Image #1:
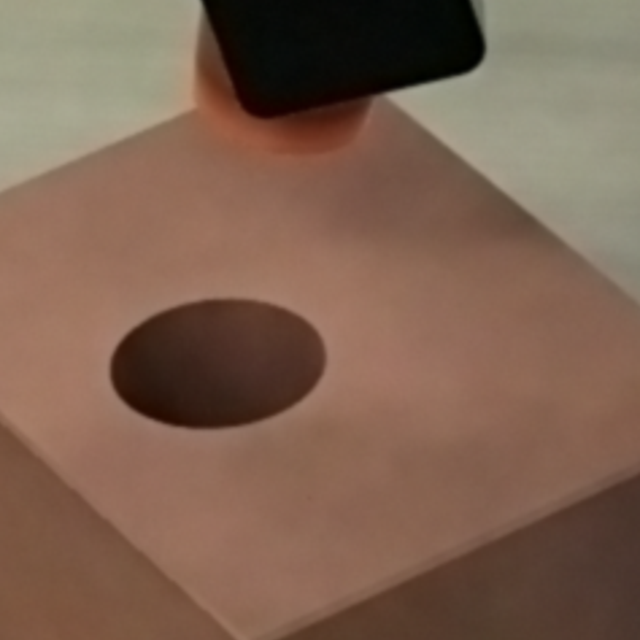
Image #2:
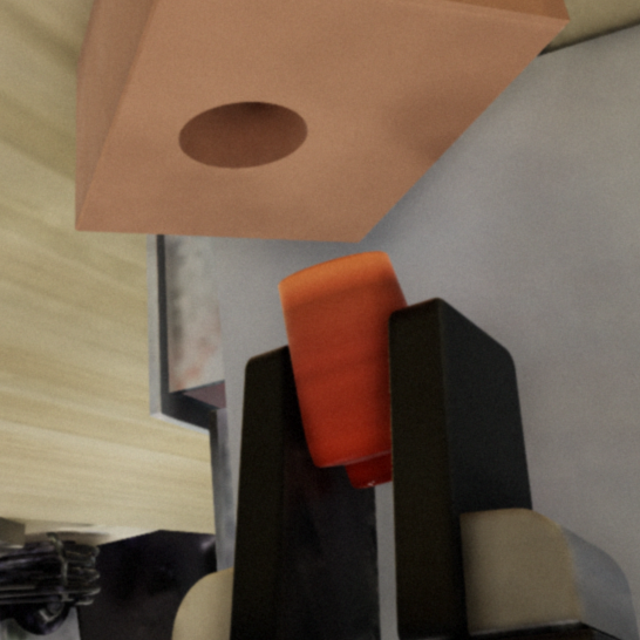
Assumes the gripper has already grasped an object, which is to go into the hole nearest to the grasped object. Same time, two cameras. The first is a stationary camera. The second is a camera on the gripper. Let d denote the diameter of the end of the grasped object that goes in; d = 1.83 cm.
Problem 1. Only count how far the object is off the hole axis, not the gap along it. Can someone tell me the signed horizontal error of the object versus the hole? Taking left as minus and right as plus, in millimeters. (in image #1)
+7.4 mm
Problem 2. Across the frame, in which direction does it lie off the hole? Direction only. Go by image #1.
right
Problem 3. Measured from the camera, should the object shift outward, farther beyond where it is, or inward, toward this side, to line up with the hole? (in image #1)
Inward
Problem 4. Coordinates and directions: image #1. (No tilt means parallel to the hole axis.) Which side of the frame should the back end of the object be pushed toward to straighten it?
Left
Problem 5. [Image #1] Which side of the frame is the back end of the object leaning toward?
Right
